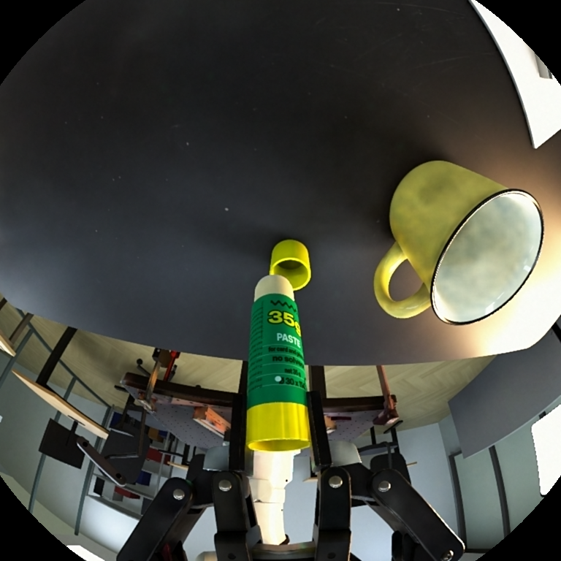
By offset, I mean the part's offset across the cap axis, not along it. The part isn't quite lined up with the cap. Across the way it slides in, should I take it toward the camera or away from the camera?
toward

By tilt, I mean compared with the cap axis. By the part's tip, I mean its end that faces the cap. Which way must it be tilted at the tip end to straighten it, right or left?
right

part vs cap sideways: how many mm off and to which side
12 mm, left
